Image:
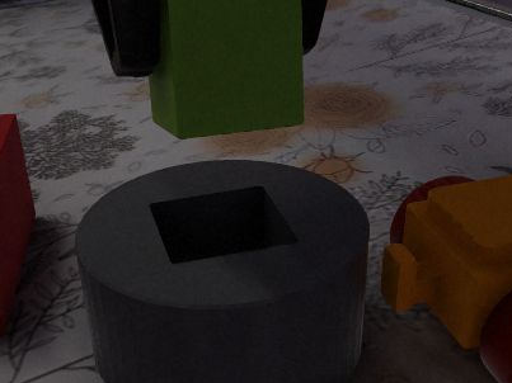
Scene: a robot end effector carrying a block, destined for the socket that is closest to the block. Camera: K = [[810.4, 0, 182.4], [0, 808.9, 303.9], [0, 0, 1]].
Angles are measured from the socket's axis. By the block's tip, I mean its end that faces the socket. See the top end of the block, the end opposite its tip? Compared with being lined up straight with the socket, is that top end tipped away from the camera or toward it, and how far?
Away from the camera, 14 degrees.
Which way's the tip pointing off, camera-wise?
Toward the camera.
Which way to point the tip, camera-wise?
Away from the camera.
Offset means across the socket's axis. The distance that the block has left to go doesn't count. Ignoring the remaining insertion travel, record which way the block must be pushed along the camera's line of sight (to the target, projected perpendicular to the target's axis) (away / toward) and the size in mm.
Away, 2.0 mm
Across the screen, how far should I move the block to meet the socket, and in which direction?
1.9 mm to the left
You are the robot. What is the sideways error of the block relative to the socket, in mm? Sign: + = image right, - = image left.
+1.9 mm
